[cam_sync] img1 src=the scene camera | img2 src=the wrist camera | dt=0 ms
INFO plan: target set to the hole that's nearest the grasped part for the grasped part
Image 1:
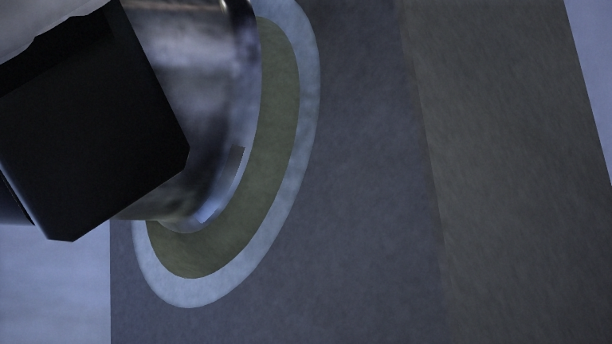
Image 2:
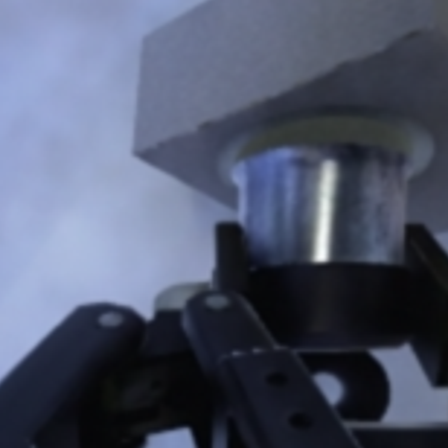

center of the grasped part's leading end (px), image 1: [192, 99]
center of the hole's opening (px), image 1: [214, 145]
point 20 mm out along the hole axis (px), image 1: [98, 114]
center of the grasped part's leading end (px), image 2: [321, 170]
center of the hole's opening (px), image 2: [322, 163]
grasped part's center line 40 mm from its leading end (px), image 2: [323, 342]
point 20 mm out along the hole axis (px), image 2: [325, 237]
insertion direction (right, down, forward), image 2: [0.04, -0.90, 0.43]
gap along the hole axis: 5.4 mm
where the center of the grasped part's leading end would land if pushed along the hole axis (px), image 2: [320, 151]
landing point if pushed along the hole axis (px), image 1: [222, 107]
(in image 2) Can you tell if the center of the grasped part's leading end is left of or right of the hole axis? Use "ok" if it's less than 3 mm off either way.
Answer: ok
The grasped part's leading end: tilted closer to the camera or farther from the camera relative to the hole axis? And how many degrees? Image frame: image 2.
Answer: closer, 11°
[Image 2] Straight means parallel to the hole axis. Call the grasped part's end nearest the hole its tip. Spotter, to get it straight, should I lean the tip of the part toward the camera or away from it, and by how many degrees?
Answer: Away from the camera, 11°
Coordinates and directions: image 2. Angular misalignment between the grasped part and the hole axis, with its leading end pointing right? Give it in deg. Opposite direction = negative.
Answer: 1
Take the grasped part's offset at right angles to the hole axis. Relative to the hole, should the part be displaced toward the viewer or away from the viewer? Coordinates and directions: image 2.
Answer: Away from the viewer
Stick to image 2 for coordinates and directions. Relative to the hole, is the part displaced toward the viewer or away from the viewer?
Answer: Toward the viewer
